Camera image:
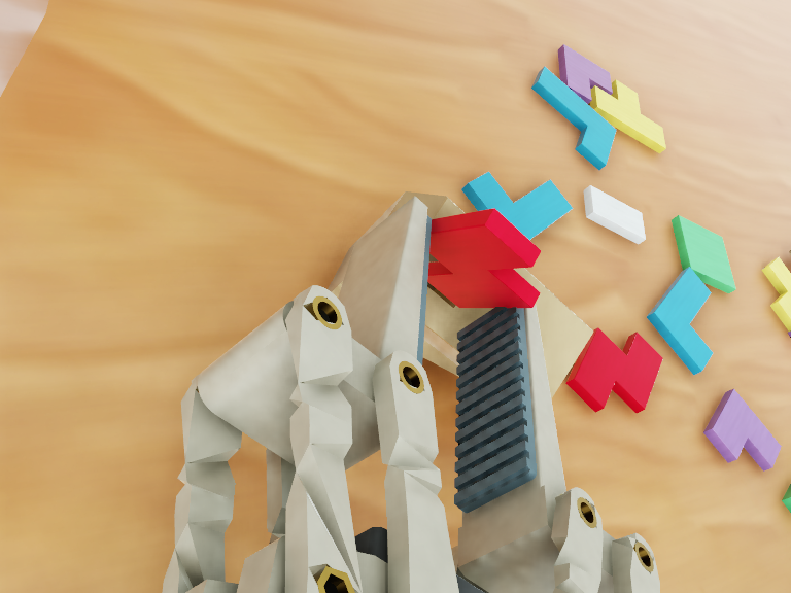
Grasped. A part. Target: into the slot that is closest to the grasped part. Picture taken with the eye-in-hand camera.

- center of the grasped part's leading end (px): (444, 285)
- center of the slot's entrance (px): (439, 283)
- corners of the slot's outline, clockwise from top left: (425, 258), (464, 291), (453, 308), (414, 275)
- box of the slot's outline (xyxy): [414, 258, 464, 308]
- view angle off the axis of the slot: 32.4°
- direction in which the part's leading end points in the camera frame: [-0.50, 0.01, 0.87]
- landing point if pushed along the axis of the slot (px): (439, 284)

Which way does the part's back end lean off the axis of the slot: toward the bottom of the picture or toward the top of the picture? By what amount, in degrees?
10.5° up

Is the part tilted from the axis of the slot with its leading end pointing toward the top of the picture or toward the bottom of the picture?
down
